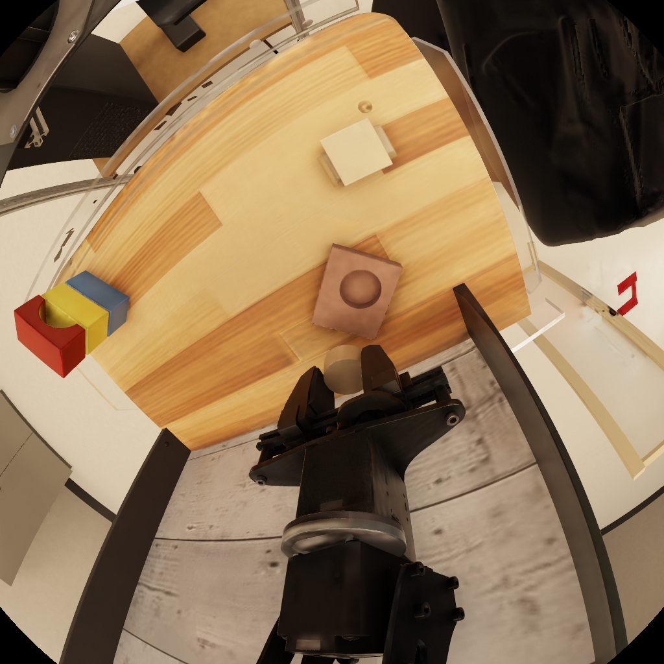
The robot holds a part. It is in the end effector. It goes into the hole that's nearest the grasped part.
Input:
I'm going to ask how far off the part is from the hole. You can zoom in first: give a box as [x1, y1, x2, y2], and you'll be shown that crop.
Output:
[280, 250, 470, 440]
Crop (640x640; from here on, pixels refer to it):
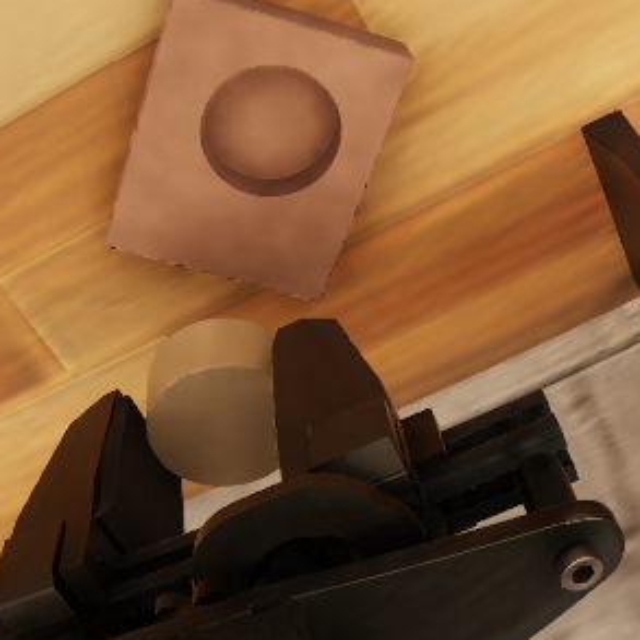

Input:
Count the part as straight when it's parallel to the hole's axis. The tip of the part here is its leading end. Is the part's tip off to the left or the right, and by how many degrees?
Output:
The left, 2.9°

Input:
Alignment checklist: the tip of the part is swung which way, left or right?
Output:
left

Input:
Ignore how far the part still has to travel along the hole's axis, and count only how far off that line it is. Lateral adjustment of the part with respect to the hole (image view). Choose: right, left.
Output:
Right

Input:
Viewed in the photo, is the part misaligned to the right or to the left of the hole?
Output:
Left

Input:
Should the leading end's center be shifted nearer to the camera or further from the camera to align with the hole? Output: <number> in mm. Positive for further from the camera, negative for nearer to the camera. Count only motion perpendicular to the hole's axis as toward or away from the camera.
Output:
-34

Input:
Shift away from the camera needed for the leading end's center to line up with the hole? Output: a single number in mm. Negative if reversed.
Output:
-34
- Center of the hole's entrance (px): (270, 132)
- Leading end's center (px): (222, 378)
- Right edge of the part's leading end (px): (296, 374)
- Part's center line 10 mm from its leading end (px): (224, 413)
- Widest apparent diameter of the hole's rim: 142 px
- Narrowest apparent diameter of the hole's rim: 131 px
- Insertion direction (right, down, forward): [0.05, -0.49, 0.87]
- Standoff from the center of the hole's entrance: 34 mm
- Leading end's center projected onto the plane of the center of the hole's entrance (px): (223, 284)
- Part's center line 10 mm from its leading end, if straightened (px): (221, 412)
